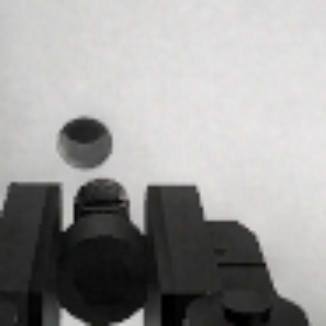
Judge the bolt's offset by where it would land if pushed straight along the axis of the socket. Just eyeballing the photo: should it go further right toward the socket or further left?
It should go further left.
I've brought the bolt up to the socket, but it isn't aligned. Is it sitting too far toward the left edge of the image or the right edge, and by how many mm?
The right edge, 3 mm
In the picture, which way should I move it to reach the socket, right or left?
left
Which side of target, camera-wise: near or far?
Far.
